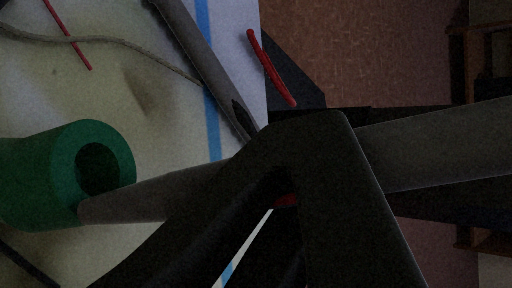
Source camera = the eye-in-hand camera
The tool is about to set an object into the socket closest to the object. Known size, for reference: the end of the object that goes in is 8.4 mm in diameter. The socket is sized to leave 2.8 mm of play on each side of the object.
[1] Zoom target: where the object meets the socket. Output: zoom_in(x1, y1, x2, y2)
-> zoom_in(0, 48, 240, 288)
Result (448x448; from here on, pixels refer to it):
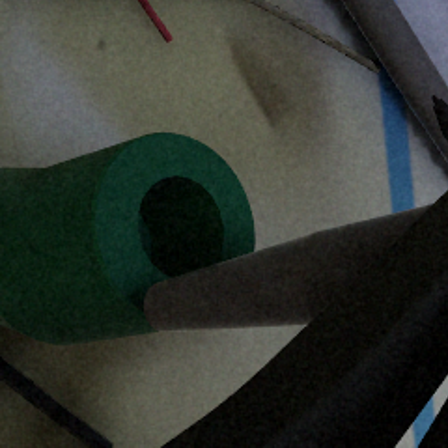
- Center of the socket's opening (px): [183, 227]
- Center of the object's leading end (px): [161, 307]
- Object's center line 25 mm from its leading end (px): [328, 277]
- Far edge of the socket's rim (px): [222, 221]
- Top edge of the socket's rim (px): [172, 175]
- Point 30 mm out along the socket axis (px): [357, 186]
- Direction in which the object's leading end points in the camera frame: [-0.87, 0.19, 0.45]
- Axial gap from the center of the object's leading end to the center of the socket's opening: 6 mm
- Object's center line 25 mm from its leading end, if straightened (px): [320, 280]
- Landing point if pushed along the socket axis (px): [129, 312]
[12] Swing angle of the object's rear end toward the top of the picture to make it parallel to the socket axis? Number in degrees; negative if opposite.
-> 0.0
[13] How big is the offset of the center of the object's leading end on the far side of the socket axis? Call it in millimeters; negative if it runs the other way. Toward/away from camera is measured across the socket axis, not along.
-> -11
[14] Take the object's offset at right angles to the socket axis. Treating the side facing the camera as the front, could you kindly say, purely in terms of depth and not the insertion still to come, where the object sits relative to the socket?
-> In front of it
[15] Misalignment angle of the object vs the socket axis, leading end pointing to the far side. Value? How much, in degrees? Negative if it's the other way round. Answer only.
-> -3.4
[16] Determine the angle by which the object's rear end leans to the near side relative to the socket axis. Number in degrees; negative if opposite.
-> -3.4
